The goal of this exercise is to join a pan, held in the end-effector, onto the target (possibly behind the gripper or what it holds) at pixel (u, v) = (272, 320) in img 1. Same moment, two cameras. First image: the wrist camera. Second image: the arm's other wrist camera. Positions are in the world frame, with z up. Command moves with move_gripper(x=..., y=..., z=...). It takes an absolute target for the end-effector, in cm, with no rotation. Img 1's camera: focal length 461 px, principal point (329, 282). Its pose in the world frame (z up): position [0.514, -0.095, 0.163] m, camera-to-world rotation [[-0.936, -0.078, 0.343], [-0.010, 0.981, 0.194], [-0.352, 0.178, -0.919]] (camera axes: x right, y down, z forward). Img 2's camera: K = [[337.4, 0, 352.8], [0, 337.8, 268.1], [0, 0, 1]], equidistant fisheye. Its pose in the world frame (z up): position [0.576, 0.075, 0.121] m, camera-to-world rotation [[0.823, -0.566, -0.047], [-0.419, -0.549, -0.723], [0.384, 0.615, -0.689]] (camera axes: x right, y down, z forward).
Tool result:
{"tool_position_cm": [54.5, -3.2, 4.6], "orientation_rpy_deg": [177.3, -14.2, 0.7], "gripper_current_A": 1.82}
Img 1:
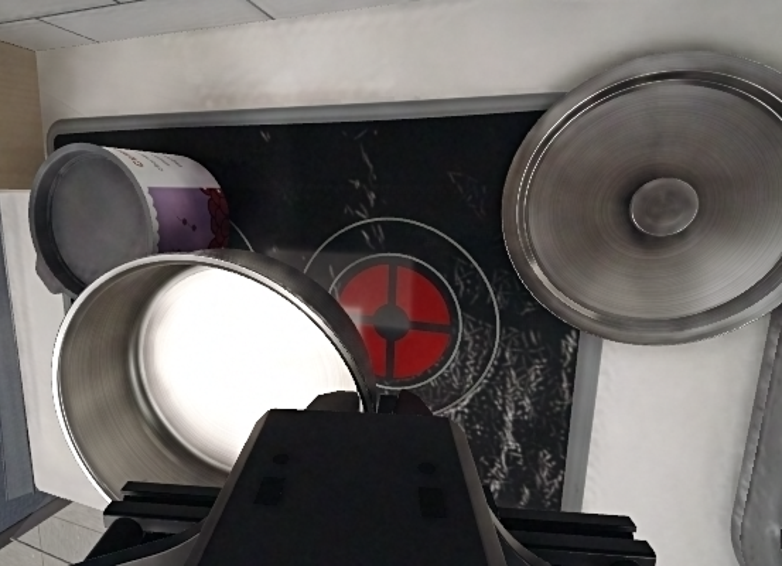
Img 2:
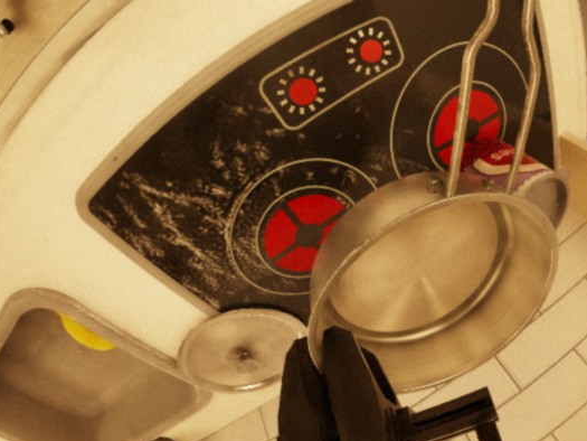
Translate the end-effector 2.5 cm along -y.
move_gripper(x=54.5, y=-5.7, z=4.6)
